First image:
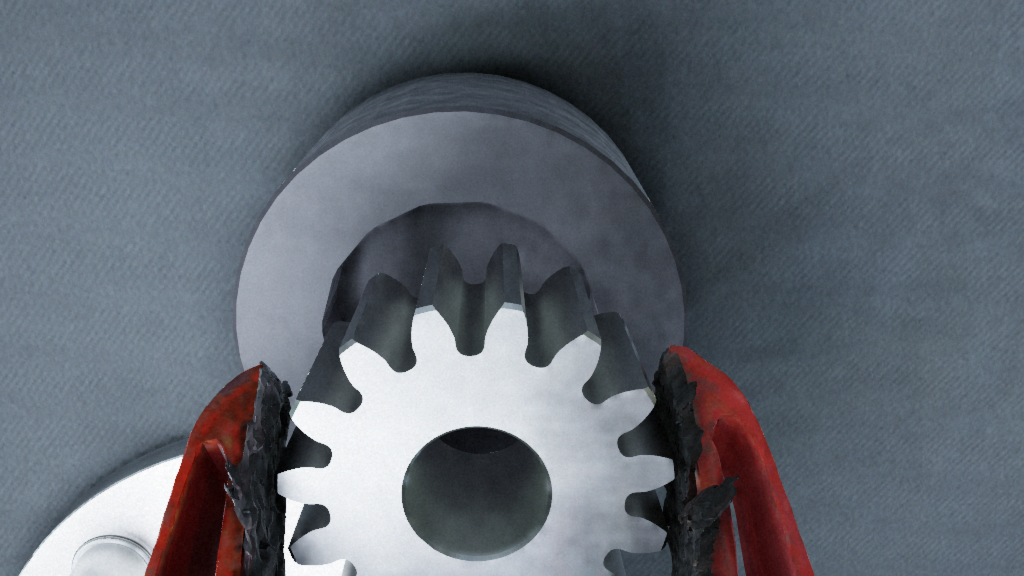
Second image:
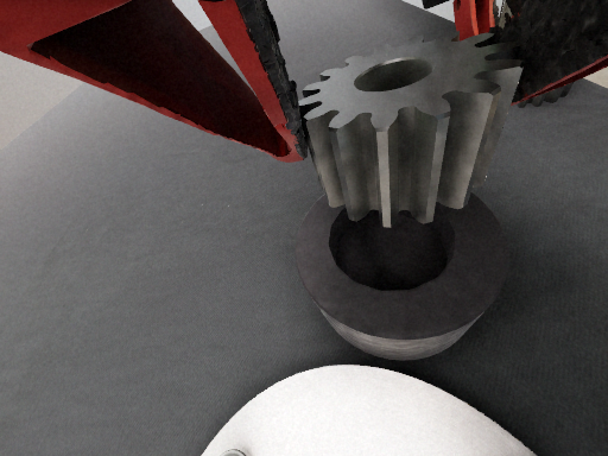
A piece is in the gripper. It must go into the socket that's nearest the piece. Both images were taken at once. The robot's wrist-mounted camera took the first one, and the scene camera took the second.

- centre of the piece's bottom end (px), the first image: [479, 399]
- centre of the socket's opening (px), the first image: [461, 335]
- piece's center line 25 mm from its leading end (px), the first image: [477, 494]
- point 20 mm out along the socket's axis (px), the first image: [456, 391]
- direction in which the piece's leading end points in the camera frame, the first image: [-0.02, -0.29, 0.96]
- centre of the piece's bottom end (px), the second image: [393, 170]
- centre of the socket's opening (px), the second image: [386, 234]
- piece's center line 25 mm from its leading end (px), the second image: [392, 74]
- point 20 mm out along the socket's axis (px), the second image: [385, 197]
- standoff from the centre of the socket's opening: 27.3 mm
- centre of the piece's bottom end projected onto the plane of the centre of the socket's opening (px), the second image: [393, 227]
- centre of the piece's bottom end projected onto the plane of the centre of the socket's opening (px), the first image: [482, 320]
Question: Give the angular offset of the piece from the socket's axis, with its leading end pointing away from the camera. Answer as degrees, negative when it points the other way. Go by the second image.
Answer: -3
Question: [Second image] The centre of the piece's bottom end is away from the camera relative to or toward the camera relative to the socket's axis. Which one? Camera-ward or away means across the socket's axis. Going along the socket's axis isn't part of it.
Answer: away
